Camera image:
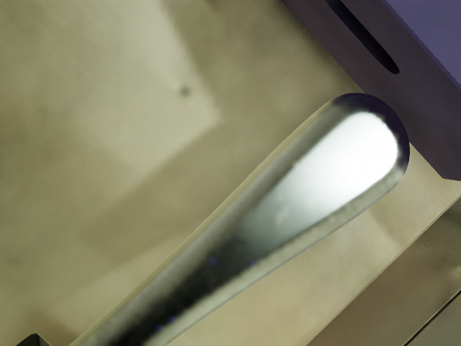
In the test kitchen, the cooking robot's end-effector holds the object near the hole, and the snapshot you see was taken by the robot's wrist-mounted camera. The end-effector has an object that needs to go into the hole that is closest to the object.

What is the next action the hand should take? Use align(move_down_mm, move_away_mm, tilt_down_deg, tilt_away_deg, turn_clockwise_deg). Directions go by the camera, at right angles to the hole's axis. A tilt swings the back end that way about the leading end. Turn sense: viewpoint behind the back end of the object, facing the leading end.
align(-19.6, -5.9, 5, 11, 0)
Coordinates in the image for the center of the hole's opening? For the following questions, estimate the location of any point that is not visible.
(360, 31)
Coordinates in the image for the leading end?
(395, 116)
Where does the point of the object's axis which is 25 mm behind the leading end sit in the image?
(316, 181)
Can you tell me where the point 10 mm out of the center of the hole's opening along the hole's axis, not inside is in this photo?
(328, 62)
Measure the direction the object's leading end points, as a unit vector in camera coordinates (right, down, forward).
[0.77, -0.60, 0.20]
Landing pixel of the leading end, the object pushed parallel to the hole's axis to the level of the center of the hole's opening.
(414, 99)
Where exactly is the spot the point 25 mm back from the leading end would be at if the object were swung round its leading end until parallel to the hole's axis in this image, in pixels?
(319, 191)
